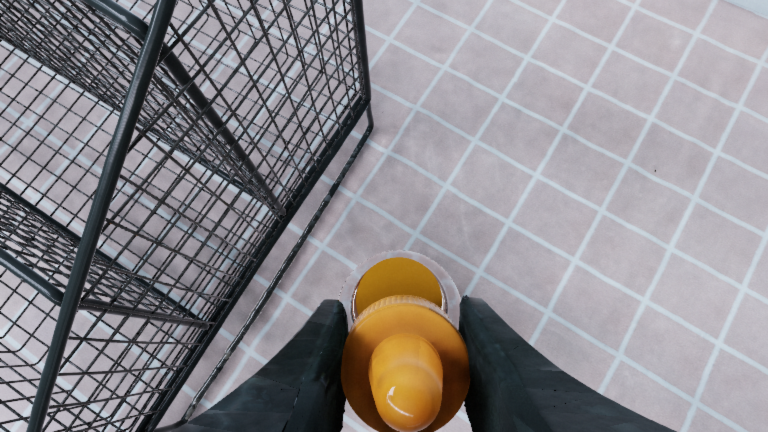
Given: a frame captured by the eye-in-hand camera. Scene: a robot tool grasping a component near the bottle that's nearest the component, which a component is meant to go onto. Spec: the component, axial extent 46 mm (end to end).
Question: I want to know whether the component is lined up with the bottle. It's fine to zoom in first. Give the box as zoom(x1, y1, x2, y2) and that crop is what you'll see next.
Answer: zoom(240, 112, 560, 432)
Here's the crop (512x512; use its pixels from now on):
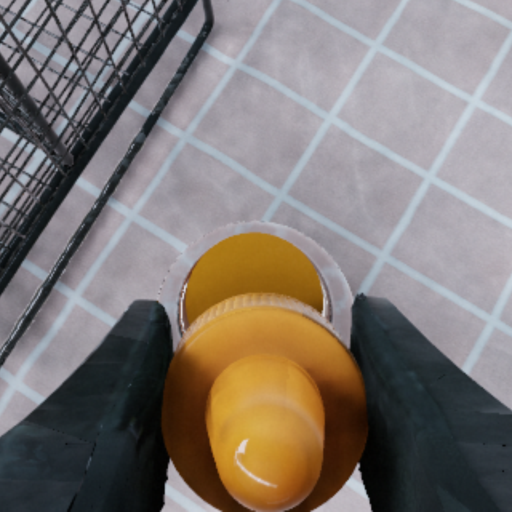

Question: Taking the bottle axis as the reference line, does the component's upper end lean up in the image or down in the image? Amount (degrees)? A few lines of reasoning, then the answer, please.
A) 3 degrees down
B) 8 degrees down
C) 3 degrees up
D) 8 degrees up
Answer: Lower end at x=261, y=388
30 mm back along its center line: x=265, y=431
If it were straight, that would be at x=263, y=395
The difference has a component of 36.4 px down in the image
At about 8.34 px/mm, that's 36.4 / 8.34 = 4.4 mm
Its upper end leans asin(4.4 / 30) = 8° that way, so its lower end points up in the image
Final answer: B

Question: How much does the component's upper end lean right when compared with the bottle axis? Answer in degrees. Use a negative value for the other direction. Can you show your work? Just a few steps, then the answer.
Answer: Lower end at x=261, y=388
30 mm back along its center line: x=265, y=431
If it were straight, that would be at x=263, y=395
The difference has a component of 1.6 px right
At about 7.89 px/mm, that's 1.6 / 7.89 = 0.2 mm
Its upper end leans asin(0.2 / 30) = 0° that way
Final answer: 0

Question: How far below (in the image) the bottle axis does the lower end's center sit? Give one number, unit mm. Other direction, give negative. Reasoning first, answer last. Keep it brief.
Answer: Lower end at x=261, y=388, bottle at x=253, y=300
Gap along the axis ≈ 7.2 mm
Pushed straight on, it lands at x=261, y=386
Its miss has a component of 86.0 px down in the image
Scale that way ≈ 5.69 px/mm
Offset = 86.0 / 5.69 = 15.1 mm
Final answer: 15.1
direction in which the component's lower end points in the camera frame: [0.03, 0.13, 0.99]
